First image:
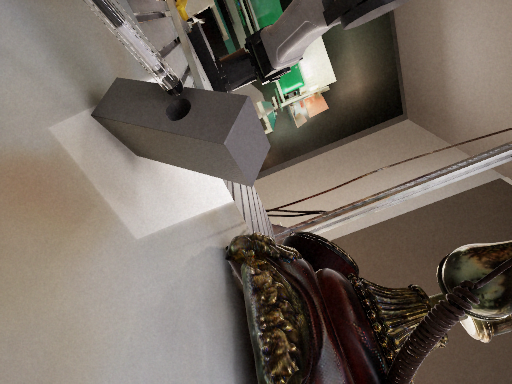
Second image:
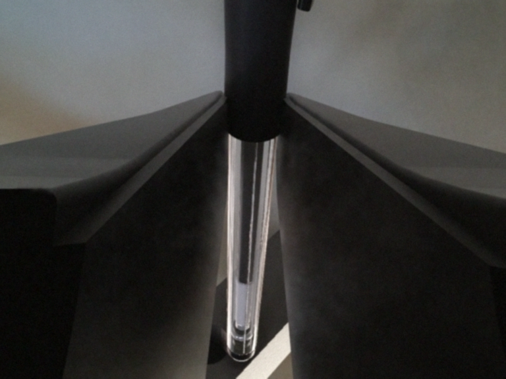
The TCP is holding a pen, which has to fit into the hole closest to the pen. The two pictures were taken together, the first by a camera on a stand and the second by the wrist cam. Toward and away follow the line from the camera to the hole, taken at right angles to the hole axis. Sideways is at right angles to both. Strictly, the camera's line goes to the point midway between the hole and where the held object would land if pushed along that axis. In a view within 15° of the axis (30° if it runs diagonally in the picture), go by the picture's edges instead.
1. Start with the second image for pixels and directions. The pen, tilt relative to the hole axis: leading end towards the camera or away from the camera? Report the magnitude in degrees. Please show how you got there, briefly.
Leading end at x=241, y=349
50 mm back along its center line: x=247, y=240
If it were straight, that would be at x=250, y=257
The difference has a component of 17.1 px away from the camera
At about 3.82 px/mm, that's 17.1 / 3.82 = 4.5 mm
Its rear end leans asin(4.5 / 50) = 5° that way, so its leading end points towards the camera
Answer: Towards, 5 deg
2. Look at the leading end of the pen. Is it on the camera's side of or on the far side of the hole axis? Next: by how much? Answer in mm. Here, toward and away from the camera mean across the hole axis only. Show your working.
The second image: leading end at x=241, y=349, hole at x=208, y=343
The first image: leading end at x=177, y=90, hole at x=178, y=109
Let g be the gap along the axis, d the offset away from the second image's camera, and s the offset to the right in the second image
s ≈ 9.8 mm
In the second image it looks -2.3 mm out along the axis: 0.39 g + 0.92 d - 0.08 s = -2.3
In the first image it looks 7.0 mm out along the axis: 0.77 g + 0.16 d + 0.62 s = 7.0
Solving: g = 1.7 mm, d = -2.4 mm
Answer: Camera's side, 2.4 mm
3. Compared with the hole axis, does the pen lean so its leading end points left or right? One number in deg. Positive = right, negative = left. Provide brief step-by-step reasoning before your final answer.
Leading end at x=241, y=349
50 mm back along its center line: x=247, y=240
If it were straight, that would be at x=250, y=257
The difference has a component of 2.9 px left
At about 4.57 px/mm, that's 2.9 / 4.57 = 0.6 mm
Its rear end leans asin(0.6 / 50) = 1° that way, so its leading end points right
Answer: 1
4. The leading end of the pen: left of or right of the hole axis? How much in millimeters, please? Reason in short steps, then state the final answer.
Leading end at x=241, y=349, hole at x=208, y=343
Gap along the axis ≈ 1.8 mm
Pushed straight in, it lands at x=241, y=352
Its miss has a component of 32.8 px right
Scale that way ≈ 3.35 px/mm
Offset = 32.8 / 3.35 = 9.8 mm
Answer: Right, 9.8 mm
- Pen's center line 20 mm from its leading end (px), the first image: x=148, y=57
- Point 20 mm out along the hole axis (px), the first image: x=153, y=75
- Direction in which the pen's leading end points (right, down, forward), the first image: [0.35, 0.38, 0.86]
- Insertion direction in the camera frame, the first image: [0.27, 0.43, 0.86]
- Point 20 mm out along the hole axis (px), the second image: x=207, y=313
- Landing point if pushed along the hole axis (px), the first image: x=178, y=92
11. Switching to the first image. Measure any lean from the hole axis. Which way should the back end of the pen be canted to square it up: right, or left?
It should be canted right.
